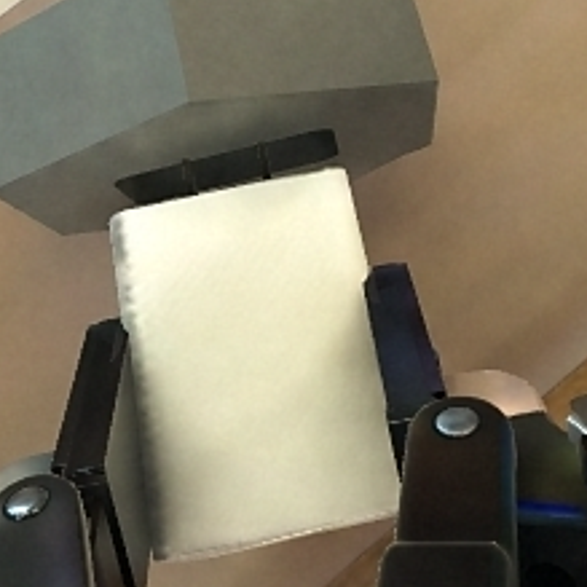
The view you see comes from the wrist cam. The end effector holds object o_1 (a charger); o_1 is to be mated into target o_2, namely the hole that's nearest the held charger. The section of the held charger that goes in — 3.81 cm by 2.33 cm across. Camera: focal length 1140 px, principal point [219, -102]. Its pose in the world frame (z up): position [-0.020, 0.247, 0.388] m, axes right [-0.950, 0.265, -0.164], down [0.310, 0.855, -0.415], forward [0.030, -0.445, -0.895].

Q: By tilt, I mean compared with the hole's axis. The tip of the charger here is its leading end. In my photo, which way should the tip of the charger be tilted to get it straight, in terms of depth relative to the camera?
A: Toward the camera
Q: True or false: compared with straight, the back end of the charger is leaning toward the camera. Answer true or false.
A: true
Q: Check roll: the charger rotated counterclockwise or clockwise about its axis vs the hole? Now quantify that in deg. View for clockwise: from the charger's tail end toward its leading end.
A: Clockwise, 2°
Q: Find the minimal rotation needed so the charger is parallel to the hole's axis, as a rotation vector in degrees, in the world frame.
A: [-4, 0, 1]
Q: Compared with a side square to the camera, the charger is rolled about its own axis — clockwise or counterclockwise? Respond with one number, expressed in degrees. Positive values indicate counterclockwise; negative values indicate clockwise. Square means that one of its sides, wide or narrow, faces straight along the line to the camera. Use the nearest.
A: +4
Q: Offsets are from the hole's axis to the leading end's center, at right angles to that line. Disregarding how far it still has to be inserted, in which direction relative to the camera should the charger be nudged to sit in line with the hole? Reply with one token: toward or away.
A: away
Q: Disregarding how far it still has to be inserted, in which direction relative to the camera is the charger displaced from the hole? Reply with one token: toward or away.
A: toward
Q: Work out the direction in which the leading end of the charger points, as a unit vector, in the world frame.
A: [-0.08, -0.99, -0.07]
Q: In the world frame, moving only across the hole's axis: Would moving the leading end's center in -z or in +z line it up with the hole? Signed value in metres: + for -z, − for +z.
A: +0.0124
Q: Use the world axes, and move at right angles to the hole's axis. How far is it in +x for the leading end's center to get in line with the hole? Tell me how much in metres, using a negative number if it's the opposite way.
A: +0.0008
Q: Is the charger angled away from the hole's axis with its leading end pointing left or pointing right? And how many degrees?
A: Right, 1°
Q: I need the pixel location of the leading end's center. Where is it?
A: [224, 154]
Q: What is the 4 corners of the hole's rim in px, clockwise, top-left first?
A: [109, 181], [333, 125], [340, 157], [138, 206]
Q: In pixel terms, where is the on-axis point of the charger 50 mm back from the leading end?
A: [285, 484]
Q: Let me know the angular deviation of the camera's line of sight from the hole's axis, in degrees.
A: 77°
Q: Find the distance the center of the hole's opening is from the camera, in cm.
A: 20.8 cm
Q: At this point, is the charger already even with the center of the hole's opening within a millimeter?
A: Yes
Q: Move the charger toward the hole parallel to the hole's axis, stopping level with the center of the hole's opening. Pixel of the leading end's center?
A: [223, 152]
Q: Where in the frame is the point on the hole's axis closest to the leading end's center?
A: [230, 170]
